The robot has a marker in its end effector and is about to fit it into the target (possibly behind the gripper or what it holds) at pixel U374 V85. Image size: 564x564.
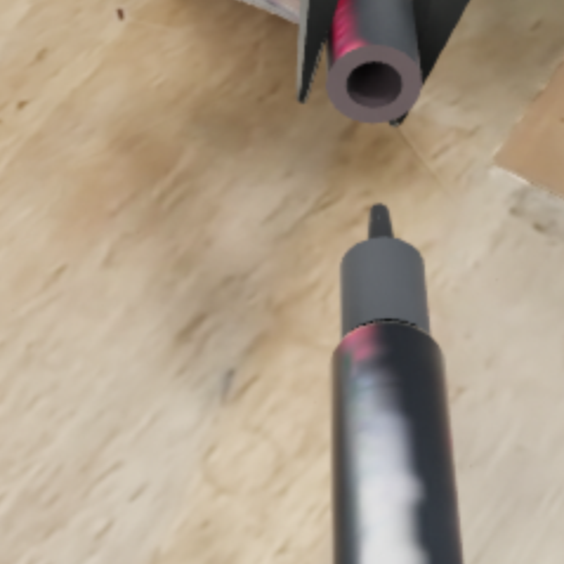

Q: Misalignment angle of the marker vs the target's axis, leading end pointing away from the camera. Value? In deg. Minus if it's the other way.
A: 1

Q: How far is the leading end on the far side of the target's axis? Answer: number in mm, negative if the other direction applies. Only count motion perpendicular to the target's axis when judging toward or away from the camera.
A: 5

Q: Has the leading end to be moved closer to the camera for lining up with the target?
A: Yes

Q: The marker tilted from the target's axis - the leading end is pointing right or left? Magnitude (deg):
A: 0°
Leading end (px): (379, 209)
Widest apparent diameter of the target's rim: 57 px
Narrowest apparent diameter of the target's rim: 46 px
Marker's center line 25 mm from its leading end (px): (385, 336)
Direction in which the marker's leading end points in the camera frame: [-0.03, -0.68, 0.73]
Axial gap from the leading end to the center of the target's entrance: 25 mm
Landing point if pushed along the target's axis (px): (373, 107)
